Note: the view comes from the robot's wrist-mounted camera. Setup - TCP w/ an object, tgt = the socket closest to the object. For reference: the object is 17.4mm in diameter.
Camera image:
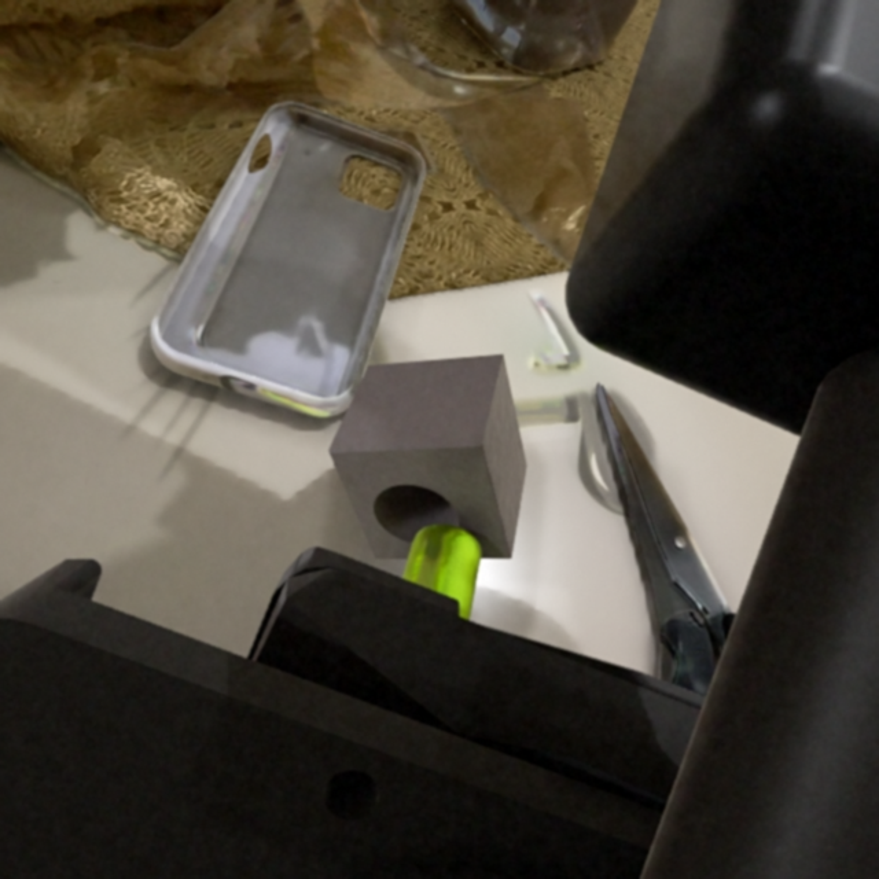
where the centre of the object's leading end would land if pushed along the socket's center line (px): (450, 535)

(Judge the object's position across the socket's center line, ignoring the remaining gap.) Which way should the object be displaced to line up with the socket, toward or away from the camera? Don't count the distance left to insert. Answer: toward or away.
toward

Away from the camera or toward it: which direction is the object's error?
Away from the camera.
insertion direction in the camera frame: [0.20, -0.65, 0.73]
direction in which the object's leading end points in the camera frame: [0.19, -0.65, 0.74]
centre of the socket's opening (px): (415, 515)

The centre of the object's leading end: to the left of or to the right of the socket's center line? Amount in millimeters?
right, 9.8 mm
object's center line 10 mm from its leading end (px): (440, 576)

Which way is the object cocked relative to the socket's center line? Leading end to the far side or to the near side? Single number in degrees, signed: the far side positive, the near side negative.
0.7
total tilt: 0.7°
